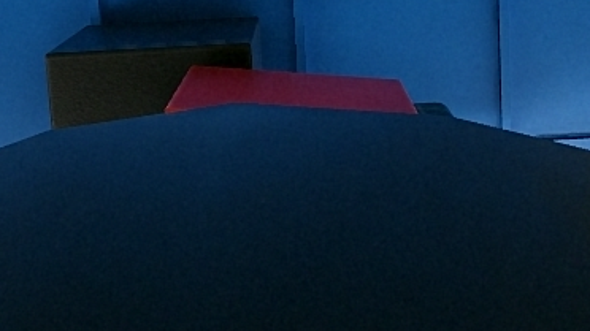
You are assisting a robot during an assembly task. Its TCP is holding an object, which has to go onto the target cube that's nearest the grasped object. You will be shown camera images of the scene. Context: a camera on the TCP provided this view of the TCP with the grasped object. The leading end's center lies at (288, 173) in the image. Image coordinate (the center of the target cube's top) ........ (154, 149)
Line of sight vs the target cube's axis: 17 degrees
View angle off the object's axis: 15 degrees
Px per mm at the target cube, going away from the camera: 5.7
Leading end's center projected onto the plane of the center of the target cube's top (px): (289, 169)
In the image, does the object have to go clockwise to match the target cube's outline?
No.
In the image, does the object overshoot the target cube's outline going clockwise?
Yes.
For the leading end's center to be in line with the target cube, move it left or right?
Left
